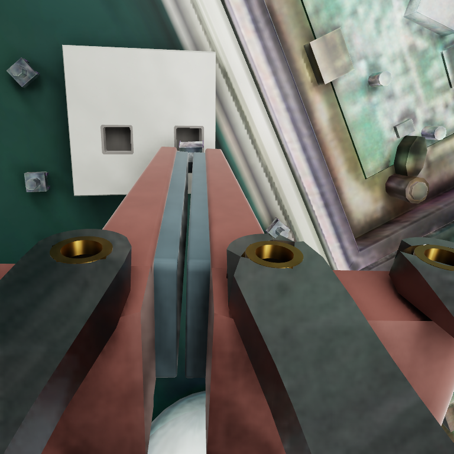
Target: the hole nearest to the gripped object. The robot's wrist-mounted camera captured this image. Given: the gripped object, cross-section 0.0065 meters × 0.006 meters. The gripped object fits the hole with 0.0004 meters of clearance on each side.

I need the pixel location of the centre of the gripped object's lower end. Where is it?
[192, 149]
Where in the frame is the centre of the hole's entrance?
[189, 140]
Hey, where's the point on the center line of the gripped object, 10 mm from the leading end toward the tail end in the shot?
[190, 166]
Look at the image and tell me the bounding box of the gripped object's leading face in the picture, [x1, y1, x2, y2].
[179, 140, 204, 158]
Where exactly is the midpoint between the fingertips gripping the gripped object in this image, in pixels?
[190, 189]
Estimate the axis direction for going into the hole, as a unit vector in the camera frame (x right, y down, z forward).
[-0.19, -0.24, 0.95]
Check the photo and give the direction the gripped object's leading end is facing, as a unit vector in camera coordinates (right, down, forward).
[-0.02, -0.59, 0.81]
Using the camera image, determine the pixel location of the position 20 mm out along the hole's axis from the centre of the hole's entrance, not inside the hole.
[197, 143]
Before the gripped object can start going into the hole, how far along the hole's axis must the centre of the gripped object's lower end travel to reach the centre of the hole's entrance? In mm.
Unclear when looking along the axis: roughly 0 to 14 mm. A look from the side would settle it.
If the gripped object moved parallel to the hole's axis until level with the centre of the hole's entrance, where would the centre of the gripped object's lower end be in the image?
[189, 147]
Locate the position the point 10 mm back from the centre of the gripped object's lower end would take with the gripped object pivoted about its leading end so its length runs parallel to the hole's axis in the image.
[196, 151]
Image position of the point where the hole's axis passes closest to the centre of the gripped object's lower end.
[192, 141]
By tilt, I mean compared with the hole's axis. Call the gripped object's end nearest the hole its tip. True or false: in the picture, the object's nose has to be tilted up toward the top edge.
False
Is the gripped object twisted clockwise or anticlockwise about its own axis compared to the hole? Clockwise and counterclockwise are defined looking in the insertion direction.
Anticlockwise
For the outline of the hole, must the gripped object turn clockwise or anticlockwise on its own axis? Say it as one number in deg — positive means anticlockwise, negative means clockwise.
-4.3
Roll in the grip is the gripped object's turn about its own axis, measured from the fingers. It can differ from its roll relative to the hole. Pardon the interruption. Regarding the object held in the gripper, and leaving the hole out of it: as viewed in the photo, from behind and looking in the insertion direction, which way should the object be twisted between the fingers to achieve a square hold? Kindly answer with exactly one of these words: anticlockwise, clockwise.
clockwise
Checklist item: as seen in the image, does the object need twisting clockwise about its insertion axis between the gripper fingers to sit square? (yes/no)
Yes
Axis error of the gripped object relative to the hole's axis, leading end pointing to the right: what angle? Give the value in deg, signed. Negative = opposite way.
8.9
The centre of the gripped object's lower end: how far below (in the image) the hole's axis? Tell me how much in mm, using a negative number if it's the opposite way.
2.2
